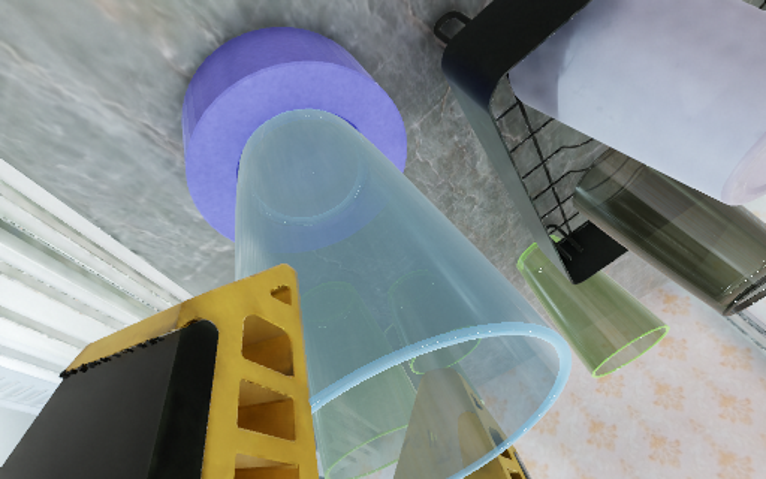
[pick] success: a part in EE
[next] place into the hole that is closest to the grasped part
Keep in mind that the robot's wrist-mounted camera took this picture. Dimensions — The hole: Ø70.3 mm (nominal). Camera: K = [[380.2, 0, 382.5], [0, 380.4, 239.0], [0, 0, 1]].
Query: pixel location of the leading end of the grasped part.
(306, 171)
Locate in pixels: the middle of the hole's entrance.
(308, 175)
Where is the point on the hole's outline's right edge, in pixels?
(369, 149)
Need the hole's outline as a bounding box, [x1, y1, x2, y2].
[236, 110, 371, 226]
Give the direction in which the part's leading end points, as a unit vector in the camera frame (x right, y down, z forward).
[-0.34, -0.60, 0.72]
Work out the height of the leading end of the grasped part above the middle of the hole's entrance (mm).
4 mm
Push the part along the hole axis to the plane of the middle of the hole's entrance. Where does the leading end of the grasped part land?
(304, 167)
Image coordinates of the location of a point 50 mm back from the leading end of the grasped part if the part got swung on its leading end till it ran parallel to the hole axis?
(336, 236)
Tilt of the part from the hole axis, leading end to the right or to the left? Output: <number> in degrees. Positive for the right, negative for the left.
+1
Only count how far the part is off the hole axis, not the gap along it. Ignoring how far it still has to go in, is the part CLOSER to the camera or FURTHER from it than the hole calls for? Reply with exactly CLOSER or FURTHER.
CLOSER
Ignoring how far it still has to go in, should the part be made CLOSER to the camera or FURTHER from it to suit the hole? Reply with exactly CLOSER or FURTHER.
FURTHER
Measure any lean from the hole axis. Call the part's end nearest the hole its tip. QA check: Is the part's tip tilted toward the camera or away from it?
The tip is tilted 6° away from the camera.
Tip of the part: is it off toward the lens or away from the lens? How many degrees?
Away from the lens, 6°
